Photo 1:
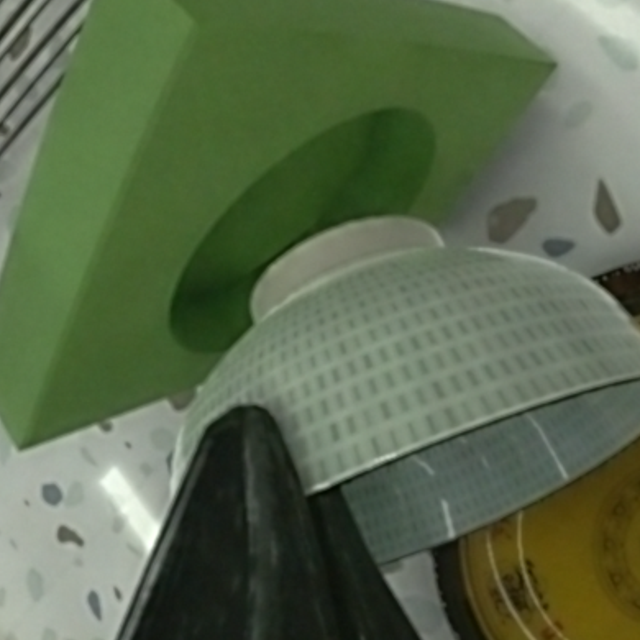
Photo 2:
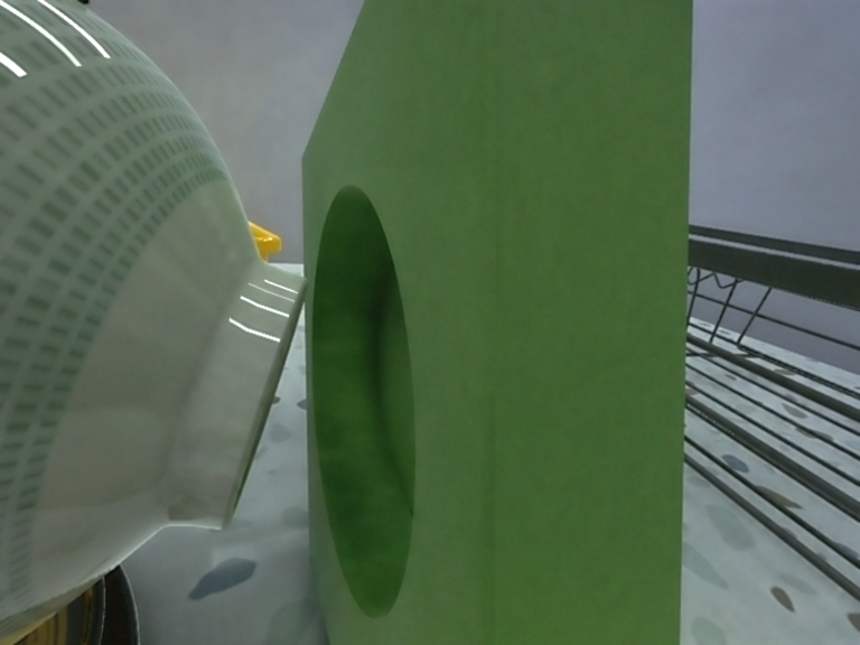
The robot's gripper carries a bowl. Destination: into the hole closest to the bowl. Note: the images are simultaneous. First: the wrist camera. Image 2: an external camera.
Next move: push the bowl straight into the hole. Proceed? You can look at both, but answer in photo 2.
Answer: No. Swing the bowl's back end 19 deg down in the image and 5 deg toward the camera, pivoting on its leading end. Then push it straight in.
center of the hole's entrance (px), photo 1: [311, 240]
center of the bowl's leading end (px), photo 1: [347, 278]
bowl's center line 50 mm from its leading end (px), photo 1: [426, 473]
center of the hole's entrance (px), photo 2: [341, 388]
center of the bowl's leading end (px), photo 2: [272, 395]
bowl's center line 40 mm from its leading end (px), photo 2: [30, 337]
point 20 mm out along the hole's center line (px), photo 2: [236, 397]
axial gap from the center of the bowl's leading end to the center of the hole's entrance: 14 mm
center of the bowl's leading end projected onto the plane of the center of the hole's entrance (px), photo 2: [342, 389]
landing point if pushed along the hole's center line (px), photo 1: [312, 238]
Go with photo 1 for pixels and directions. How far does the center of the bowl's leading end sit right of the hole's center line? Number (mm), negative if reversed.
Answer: 0
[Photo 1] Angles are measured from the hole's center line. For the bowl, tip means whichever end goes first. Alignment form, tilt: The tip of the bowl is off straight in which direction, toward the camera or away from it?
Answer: The tip is off straight by 10° away from the camera.
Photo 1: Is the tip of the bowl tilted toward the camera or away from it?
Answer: away
